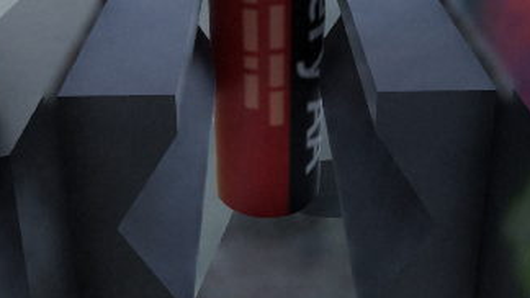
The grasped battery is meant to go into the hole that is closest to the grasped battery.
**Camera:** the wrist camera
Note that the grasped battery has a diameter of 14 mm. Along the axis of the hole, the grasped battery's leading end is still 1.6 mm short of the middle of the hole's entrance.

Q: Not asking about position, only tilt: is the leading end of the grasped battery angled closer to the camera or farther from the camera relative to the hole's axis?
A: farther

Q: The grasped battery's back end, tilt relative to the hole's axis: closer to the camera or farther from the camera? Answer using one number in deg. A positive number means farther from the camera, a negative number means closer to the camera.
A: -6

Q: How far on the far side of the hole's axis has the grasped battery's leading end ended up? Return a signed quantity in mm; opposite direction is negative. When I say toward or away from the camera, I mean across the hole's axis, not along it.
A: -5

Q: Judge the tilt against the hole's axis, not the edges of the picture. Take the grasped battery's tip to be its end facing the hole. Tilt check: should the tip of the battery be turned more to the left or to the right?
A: right

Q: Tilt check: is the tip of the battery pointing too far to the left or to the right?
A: left

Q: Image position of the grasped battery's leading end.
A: (267, 198)

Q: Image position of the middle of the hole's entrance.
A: (340, 186)

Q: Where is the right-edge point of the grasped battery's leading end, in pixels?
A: (316, 198)

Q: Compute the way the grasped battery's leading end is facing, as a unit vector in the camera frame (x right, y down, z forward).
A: [0.02, 0.81, 0.58]

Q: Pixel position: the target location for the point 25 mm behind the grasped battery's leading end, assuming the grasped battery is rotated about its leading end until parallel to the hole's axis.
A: (250, 20)

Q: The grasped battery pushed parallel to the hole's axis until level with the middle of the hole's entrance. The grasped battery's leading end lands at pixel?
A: (268, 208)
